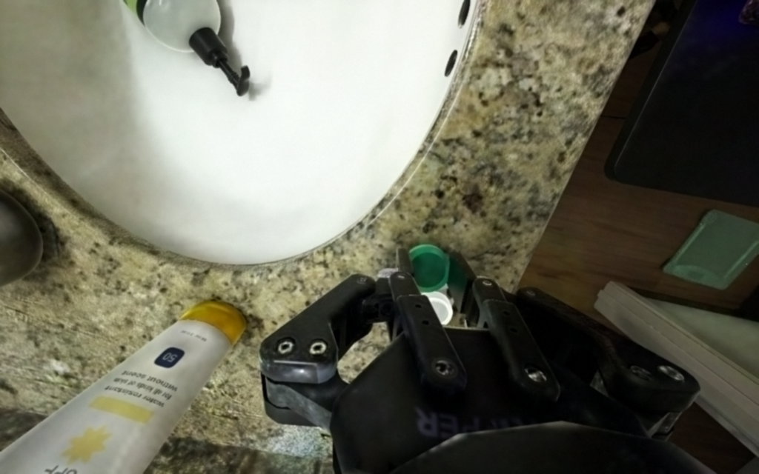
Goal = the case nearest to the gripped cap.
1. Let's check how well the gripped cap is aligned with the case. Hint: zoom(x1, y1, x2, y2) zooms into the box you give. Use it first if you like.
zoom(350, 170, 480, 300)
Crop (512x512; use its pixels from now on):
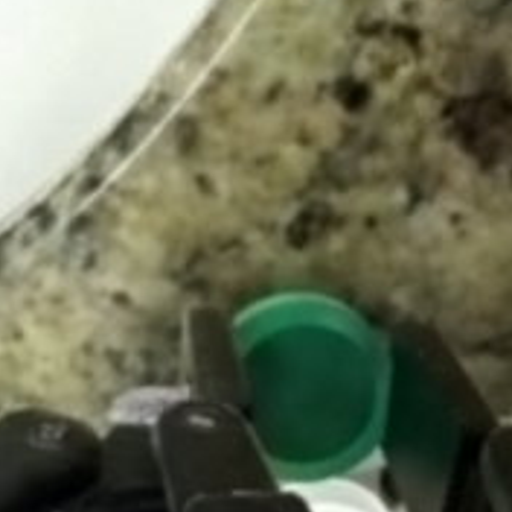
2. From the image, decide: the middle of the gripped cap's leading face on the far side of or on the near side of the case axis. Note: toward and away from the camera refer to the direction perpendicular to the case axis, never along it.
Near side
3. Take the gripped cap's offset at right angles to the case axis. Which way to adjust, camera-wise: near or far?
Far.
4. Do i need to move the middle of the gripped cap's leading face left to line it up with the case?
No
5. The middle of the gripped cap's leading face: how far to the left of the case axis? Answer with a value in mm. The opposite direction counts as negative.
7.3
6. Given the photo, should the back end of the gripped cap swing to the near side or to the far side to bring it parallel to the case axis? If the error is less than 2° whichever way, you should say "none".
Far side
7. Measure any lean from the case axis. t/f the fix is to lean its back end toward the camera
false
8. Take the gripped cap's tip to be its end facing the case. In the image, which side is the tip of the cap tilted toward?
Left
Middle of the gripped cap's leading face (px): (295, 380)
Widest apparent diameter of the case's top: 142 px
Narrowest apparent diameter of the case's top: 123 px
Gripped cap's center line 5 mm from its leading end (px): (300, 387)
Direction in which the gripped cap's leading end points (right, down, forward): [0.01, -0.15, 0.99]
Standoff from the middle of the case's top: 13.5 mm
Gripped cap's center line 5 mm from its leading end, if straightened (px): (299, 394)
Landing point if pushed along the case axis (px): (285, 345)
